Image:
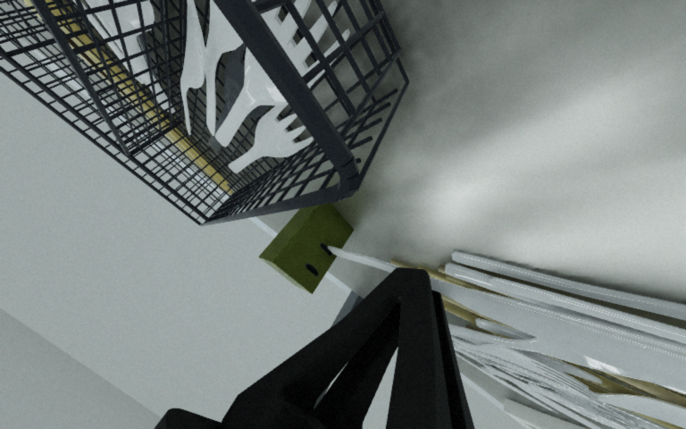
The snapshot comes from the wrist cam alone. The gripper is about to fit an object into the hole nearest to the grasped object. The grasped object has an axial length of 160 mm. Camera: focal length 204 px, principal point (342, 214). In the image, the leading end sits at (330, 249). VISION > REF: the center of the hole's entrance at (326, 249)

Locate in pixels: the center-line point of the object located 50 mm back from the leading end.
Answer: (377, 266)
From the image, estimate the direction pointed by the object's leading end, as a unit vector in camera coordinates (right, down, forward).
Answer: [-0.56, -0.04, 0.83]
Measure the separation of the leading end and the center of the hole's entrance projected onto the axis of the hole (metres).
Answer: 0.006 m
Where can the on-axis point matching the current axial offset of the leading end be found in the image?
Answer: (331, 249)
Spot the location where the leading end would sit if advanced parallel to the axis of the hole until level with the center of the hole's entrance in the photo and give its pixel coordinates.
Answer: (326, 249)
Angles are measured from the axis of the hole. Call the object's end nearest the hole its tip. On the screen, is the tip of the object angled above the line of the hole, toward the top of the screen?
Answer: Yes
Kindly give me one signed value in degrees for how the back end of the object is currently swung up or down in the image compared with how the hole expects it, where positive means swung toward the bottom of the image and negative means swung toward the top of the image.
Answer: +5.8°
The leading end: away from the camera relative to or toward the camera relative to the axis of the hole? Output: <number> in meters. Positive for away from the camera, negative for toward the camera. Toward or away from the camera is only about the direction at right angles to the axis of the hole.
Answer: 0.000
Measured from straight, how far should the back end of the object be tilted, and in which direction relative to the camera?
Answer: 3.2°, away from the camera
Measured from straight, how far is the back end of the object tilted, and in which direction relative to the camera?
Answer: 3.2°, toward the camera
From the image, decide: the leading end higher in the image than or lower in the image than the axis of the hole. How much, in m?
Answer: 0.000 m
